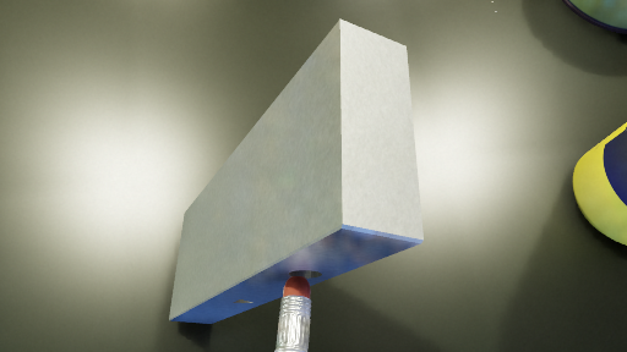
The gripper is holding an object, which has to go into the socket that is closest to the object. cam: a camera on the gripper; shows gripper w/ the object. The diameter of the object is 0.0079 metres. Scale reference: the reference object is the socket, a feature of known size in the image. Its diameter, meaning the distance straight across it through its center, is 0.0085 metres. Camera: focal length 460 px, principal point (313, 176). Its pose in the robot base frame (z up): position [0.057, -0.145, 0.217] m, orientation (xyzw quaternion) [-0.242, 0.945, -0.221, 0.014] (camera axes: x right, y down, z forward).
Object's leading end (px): (298, 277)

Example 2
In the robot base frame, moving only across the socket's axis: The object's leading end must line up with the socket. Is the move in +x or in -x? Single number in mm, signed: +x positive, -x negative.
-1.5
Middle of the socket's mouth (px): (305, 274)

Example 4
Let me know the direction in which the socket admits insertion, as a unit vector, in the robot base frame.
[0.45, -0.89, 0.00]

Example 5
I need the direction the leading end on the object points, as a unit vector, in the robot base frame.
[0.39, -0.90, -0.19]

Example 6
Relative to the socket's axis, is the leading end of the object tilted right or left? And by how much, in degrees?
Right, 3°

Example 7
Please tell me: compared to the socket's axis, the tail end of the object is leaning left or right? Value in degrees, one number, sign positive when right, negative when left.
-3
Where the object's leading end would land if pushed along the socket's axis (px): (298, 274)
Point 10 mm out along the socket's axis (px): (304, 315)

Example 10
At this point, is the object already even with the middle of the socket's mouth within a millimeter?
Yes

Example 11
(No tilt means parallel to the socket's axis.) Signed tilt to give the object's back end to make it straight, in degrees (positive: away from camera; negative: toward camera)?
+11°

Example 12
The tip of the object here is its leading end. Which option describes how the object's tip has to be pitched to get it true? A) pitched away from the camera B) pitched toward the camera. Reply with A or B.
B
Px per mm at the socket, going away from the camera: 0.9
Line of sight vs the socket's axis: 77°

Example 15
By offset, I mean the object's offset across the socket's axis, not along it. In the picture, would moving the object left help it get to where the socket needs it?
No

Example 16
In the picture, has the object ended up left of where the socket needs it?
Yes
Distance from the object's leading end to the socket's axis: 1.9 mm
